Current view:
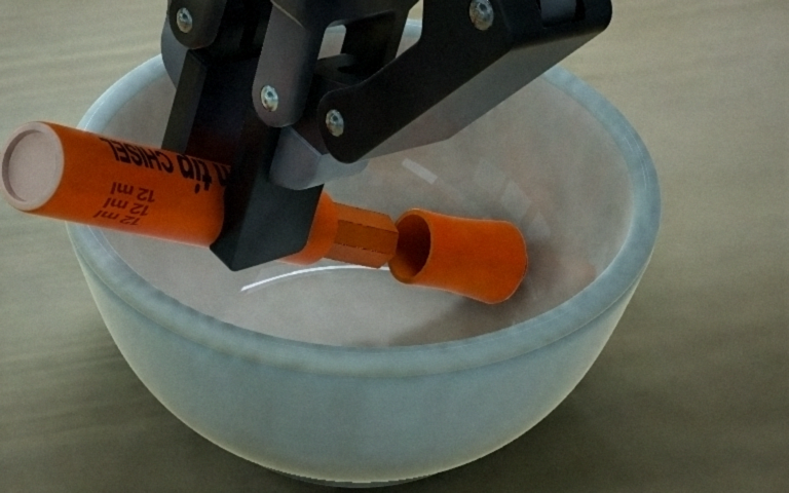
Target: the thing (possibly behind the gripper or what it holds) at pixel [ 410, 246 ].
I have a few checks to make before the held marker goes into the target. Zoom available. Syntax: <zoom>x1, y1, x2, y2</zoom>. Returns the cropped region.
<zoom>250, 120, 500, 370</zoom>
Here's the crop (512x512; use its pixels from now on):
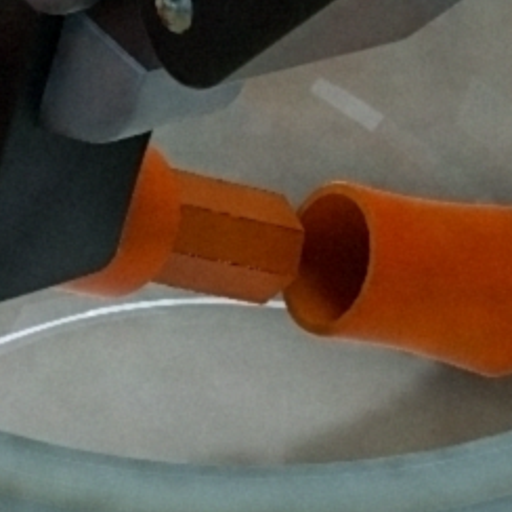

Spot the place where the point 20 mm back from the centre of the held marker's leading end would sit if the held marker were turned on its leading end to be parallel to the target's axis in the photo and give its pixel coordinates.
[114, 220]

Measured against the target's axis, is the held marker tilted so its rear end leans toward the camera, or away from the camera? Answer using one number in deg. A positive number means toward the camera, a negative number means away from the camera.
17

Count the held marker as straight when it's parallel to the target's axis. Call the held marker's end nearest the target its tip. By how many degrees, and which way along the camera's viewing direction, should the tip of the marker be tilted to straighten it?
17° toward the camera

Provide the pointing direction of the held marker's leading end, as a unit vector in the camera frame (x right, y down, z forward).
[0.57, 0.12, 0.82]

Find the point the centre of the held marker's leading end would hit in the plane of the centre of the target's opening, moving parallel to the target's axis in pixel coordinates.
[294, 254]

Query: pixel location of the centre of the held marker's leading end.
[256, 247]

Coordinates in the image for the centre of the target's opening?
[327, 258]

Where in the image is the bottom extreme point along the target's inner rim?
[315, 324]

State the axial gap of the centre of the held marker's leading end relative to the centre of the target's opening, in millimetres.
5.6 mm

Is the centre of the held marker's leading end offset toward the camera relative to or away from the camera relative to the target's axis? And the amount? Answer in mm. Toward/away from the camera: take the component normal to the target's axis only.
away, 6.1 mm

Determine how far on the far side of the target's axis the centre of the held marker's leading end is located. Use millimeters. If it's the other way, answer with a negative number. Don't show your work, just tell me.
6.1
